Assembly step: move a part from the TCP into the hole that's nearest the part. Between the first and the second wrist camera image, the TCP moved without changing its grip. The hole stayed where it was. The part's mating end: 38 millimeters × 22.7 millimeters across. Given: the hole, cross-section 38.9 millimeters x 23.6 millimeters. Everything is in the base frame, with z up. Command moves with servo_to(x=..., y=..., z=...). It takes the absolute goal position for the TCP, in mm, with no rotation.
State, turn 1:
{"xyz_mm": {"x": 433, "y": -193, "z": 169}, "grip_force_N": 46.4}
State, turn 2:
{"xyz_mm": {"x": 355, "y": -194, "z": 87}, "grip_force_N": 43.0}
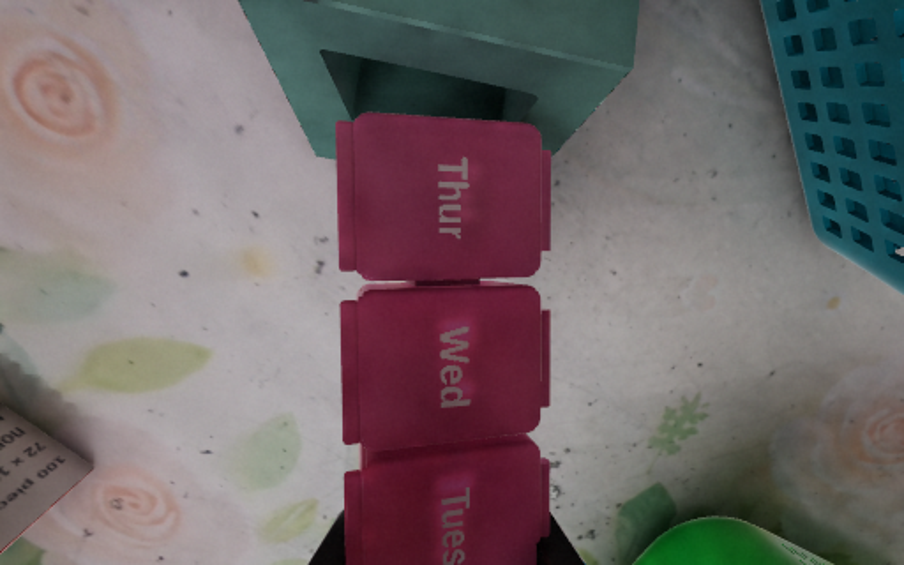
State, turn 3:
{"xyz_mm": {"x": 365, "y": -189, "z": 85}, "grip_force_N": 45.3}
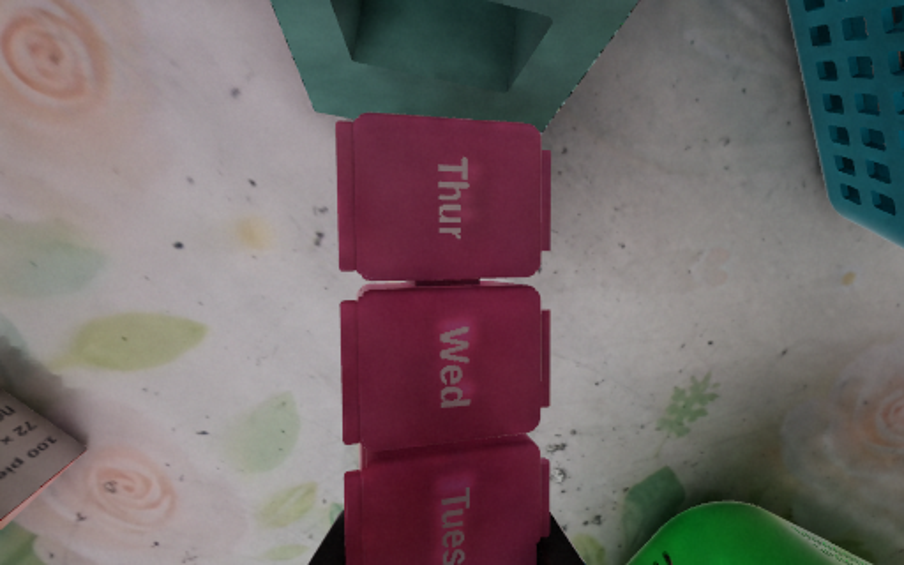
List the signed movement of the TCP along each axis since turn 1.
{"x": -68, "y": 4, "z": -84}
